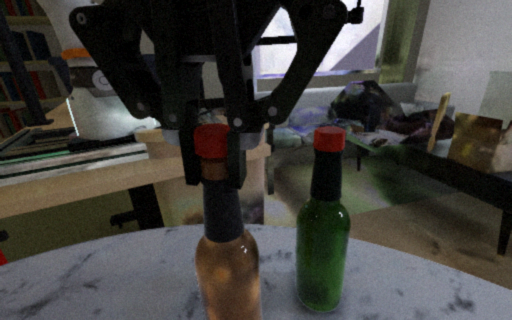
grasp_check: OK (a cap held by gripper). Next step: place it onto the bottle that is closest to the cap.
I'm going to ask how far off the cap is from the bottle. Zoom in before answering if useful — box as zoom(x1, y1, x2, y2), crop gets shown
zoom(170, 90, 270, 190)
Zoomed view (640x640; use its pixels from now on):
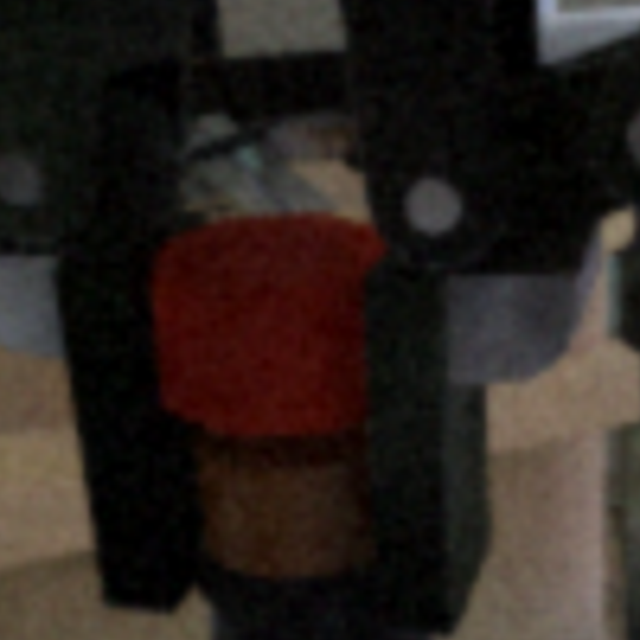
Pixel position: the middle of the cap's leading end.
(287, 382)
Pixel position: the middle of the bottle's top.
(298, 430)
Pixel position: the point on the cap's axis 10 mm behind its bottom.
(278, 288)
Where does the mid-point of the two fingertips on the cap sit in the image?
(304, 577)
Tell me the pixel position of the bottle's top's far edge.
(294, 396)
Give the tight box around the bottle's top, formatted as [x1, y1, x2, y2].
[193, 395, 400, 470]
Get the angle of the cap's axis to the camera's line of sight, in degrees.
65°
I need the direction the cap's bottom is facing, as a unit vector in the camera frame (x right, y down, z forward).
[0.00, 0.88, 0.47]
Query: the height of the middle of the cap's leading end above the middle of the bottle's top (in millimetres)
4.4 mm
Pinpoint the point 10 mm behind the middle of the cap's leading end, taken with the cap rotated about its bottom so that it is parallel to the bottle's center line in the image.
(276, 285)
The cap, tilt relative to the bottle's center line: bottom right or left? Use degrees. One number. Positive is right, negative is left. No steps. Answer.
-1
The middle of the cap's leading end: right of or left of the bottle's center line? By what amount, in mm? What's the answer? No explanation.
left, 0.4 mm
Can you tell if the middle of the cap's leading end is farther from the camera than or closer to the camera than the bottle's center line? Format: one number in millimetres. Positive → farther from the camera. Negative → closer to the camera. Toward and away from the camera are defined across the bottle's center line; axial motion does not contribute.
1.7
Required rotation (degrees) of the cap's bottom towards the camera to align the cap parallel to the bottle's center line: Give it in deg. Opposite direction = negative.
6
